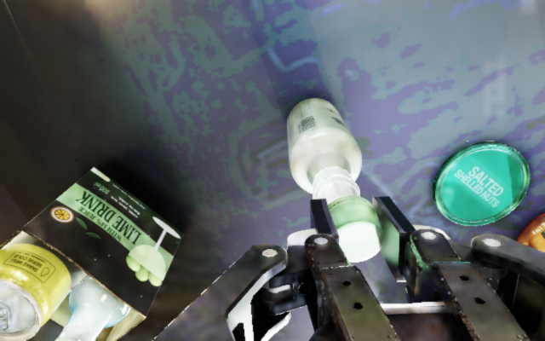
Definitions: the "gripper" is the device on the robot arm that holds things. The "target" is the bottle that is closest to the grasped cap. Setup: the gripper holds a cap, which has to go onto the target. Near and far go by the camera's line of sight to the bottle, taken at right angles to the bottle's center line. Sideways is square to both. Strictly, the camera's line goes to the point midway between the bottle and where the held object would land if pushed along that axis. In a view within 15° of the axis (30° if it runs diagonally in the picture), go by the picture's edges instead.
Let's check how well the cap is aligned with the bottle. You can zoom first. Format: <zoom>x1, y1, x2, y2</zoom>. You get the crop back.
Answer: <zoom>300, 160, 400, 260</zoom>
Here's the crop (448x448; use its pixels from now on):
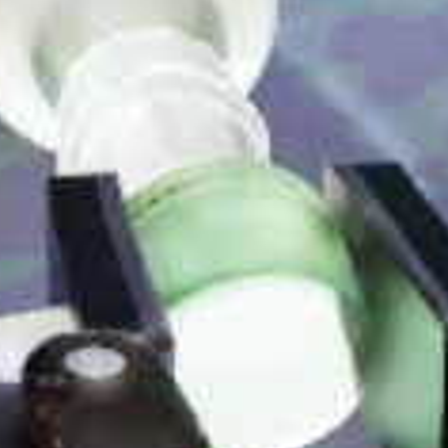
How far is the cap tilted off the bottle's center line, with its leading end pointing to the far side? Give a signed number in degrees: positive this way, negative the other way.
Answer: -6
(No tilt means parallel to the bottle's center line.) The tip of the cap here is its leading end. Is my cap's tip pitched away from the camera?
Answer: No.
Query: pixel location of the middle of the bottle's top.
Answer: (187, 240)
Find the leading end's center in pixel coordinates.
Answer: (218, 253)
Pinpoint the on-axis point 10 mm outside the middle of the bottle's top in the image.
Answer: (202, 289)
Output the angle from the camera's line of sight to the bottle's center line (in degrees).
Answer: 32°
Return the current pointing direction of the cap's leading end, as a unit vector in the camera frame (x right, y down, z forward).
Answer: [0.00, -0.50, 0.87]
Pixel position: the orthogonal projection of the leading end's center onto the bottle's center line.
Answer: (192, 258)
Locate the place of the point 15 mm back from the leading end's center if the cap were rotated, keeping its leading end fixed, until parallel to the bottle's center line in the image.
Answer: (245, 331)
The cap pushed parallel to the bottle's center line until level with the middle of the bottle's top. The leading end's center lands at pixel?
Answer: (212, 234)
